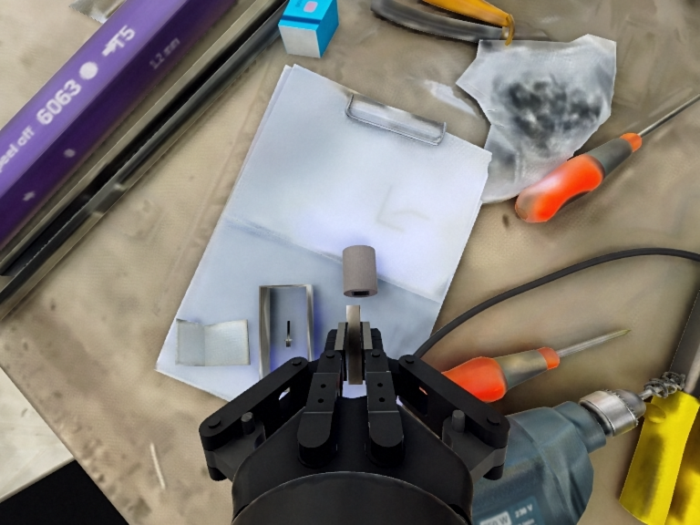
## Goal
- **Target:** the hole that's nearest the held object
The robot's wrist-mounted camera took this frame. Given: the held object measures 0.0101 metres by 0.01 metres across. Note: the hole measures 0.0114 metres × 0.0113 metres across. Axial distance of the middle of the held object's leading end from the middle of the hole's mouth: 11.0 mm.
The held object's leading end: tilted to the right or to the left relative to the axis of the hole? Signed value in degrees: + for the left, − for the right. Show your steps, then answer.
Leading end at (353, 306)
50 mm back along its center line: (355, 377)
If it were straight, that would be at (356, 377)
The difference has a component of 0.2 px to the left
At about 1.44 px/mm, that's 0.2 / 1.44 = 0.1 mm
Its rear end leans asin(0.1 / 50) = 0° that way
Answer: 0
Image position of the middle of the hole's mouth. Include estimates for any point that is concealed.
(360, 293)
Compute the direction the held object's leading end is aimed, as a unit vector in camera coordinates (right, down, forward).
[-0.03, -0.93, 0.36]
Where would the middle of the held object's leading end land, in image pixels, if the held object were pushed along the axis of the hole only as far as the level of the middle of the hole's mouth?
(353, 292)
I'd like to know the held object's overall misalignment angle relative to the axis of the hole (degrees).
1
